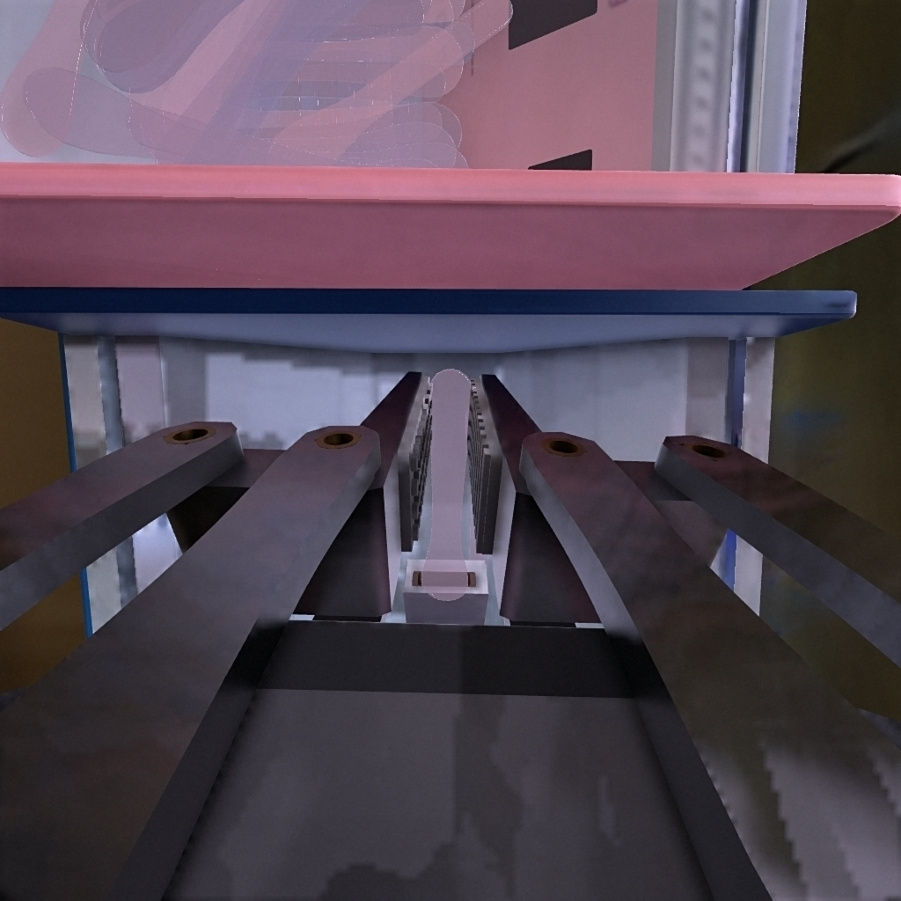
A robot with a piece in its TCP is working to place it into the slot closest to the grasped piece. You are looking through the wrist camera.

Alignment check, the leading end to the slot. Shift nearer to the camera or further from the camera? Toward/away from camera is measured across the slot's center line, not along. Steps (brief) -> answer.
Leading end at [443, 599], slot at [444, 578]
Gap along the axis ≈ 1.4 mm
Pushed straight in, it lands at [443, 601]
Its miss has a component of 22.1 px nearer to the camera
Scale that way ≈ 1.78 px/mm
Offset = 22.1 / 1.78 = 12.4 mm
=> Further
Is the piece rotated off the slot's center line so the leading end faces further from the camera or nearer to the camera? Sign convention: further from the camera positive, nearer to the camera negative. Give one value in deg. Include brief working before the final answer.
If it were straight, the piece would be seen about 30° from end-on
It's seen about 30° from end-on
Its back end leans 30 - 30 = 0°
=> 0
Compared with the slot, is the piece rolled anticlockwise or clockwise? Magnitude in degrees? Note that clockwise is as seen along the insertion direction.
Clockwise, 6 degrees
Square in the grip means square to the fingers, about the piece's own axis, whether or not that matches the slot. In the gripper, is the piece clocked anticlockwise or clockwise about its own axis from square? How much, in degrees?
Clockwise, 5 degrees
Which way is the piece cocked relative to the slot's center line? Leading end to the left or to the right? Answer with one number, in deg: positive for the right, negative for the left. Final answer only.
0
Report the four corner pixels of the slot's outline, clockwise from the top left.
[418, 572], [469, 573], [470, 585], [417, 584]
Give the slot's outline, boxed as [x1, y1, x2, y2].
[417, 572, 470, 585]
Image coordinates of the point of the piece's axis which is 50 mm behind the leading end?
[446, 533]
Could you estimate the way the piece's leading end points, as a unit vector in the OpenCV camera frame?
[-0.03, 0.81, 0.59]
